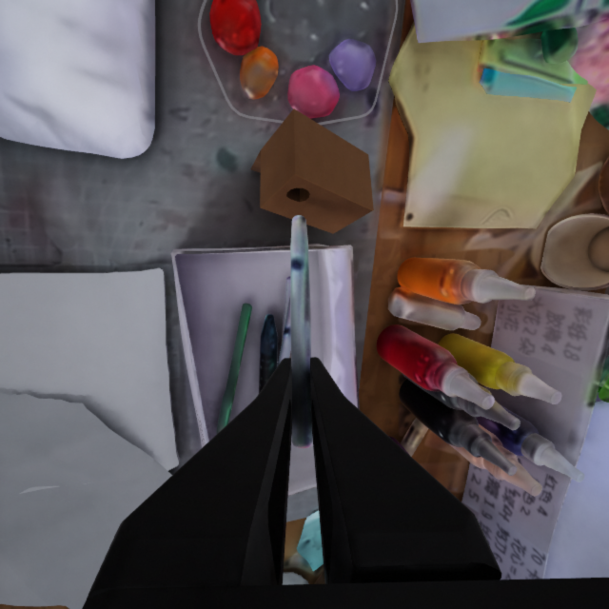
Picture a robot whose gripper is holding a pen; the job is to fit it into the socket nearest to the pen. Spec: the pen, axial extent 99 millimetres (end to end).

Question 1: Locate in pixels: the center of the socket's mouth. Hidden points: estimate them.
(298, 195)

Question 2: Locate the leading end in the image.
(298, 217)

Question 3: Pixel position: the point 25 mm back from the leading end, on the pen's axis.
(299, 265)

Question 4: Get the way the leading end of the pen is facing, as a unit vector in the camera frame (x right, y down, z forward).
[-0.02, -0.95, 0.31]

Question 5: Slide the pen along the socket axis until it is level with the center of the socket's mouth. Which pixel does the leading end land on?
(298, 195)

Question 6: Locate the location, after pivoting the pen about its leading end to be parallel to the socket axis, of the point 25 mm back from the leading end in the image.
(300, 267)

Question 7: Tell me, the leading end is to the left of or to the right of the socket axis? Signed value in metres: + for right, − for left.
0.0001

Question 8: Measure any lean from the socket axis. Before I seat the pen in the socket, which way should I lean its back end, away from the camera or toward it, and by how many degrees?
Away from the camera, by 4 degrees.

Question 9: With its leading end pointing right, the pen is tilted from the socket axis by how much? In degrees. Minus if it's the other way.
0
